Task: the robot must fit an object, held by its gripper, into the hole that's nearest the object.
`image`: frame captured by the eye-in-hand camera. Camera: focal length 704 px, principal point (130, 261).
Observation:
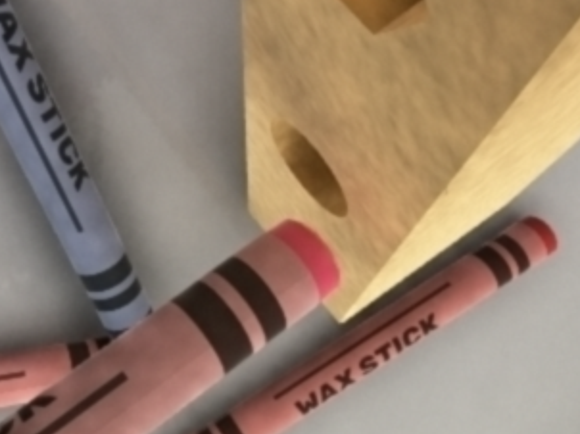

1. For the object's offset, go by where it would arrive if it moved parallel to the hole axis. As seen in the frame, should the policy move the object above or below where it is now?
Above

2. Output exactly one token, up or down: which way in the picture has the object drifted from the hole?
down

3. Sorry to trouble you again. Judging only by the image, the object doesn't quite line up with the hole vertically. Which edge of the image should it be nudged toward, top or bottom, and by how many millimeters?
Top, 7 mm

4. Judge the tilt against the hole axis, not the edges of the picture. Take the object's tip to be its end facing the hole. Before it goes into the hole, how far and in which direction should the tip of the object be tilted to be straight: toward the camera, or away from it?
11° toward the camera

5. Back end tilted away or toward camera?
toward

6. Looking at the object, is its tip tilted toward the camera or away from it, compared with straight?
away

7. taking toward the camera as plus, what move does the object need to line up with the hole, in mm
-7 mm
